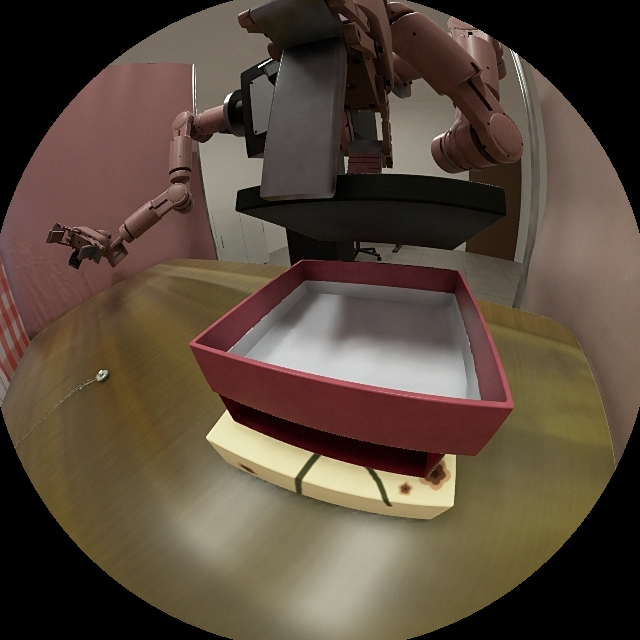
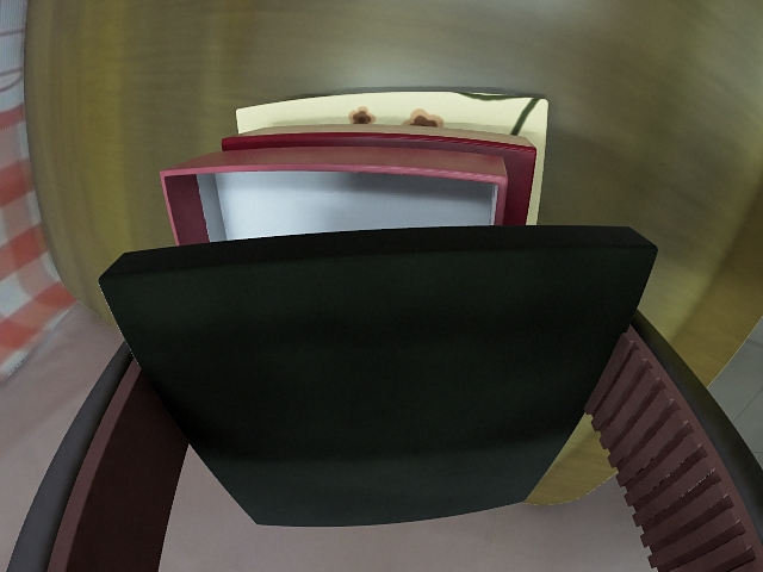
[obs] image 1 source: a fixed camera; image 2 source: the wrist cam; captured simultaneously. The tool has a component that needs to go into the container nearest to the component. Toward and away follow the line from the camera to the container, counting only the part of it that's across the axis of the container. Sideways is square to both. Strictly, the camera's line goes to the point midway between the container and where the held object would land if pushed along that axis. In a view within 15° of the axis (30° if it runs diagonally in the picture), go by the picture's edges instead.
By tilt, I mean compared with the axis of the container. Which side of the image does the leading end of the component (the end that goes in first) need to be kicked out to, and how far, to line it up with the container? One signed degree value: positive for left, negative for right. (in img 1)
-5°
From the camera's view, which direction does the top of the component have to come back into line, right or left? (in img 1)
Left
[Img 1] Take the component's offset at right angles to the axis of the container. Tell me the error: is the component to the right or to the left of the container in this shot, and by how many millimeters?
To the right, 6 millimeters
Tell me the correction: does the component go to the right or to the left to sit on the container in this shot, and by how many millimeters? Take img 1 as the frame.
To the left, 6 millimeters
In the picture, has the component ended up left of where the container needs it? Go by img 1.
No
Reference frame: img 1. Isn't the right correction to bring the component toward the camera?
Yes
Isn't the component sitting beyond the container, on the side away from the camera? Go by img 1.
Yes
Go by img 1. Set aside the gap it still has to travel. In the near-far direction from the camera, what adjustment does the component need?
Move it nearer the camera.
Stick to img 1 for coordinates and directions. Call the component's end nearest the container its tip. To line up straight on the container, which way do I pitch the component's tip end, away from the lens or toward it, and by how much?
Away from the lens, 20°
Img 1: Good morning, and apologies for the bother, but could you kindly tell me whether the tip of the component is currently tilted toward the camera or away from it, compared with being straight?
Toward
